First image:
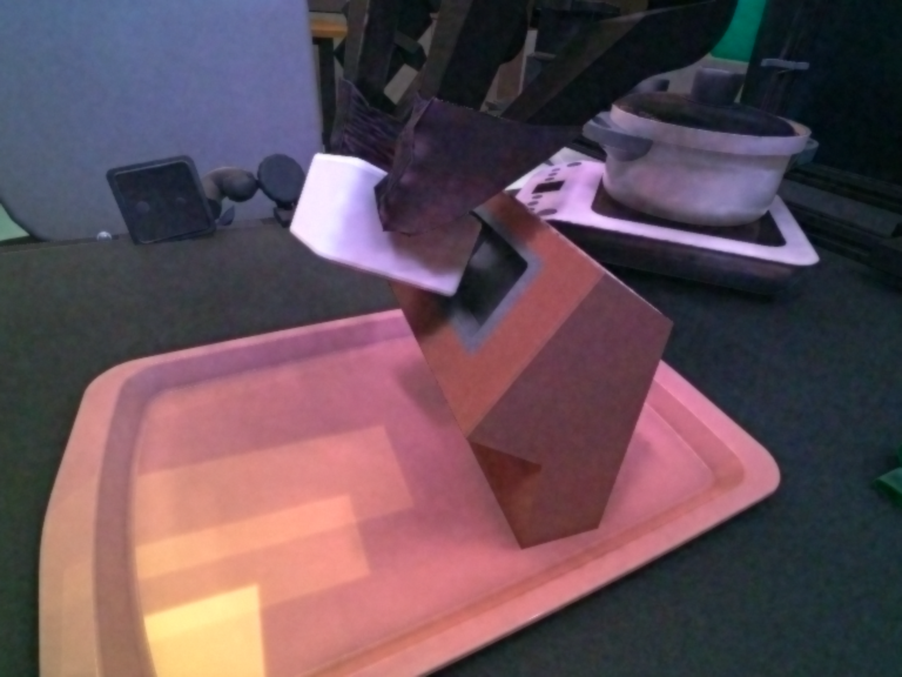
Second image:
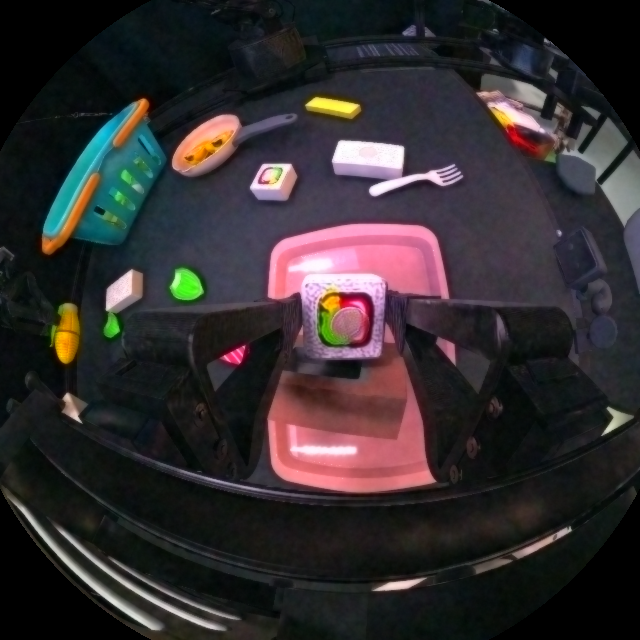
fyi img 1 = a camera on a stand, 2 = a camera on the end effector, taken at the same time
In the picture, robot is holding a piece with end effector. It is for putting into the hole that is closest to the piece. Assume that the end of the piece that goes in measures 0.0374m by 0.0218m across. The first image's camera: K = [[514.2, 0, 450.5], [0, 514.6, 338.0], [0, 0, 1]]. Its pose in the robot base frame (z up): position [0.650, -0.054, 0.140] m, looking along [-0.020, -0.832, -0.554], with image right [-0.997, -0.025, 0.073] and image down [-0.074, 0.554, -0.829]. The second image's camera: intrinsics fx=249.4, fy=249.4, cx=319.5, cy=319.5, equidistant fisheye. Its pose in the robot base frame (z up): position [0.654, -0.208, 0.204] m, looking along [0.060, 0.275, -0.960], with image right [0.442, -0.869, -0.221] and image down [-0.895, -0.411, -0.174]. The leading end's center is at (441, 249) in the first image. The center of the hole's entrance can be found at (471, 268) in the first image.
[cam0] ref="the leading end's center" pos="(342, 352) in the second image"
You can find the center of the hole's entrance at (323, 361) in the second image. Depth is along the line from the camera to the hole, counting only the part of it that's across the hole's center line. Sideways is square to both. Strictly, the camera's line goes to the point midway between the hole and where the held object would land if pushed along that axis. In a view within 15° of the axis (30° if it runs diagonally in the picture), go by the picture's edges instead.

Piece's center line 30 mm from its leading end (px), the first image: (344, 210)
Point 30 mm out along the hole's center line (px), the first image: (383, 215)
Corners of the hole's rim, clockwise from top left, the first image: (472, 207), (530, 264), (470, 340), (426, 271)
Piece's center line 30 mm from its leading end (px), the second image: (343, 292)
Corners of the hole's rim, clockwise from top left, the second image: (294, 346), (363, 353), (358, 380), (279, 369)
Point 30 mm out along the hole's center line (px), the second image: (322, 307)
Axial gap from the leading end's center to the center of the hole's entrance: 6.0 mm
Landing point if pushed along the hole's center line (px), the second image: (342, 362)
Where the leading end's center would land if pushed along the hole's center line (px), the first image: (457, 258)
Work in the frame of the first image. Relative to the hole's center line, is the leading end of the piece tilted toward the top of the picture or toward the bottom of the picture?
Up
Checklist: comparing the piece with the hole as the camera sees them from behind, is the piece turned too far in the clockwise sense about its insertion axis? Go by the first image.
No
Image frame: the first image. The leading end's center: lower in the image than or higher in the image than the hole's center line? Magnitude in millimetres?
Higher, 0.4 mm
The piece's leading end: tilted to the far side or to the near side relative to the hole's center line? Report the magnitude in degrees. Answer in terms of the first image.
Near side, 0.7 degrees
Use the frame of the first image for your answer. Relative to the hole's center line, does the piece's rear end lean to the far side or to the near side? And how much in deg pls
Far side, 0.7 degrees
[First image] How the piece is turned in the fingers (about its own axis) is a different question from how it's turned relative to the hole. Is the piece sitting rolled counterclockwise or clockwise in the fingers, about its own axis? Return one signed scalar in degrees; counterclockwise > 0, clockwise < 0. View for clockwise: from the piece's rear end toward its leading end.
6.1
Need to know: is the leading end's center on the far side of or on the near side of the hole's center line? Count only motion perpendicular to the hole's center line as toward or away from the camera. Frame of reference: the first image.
Far side
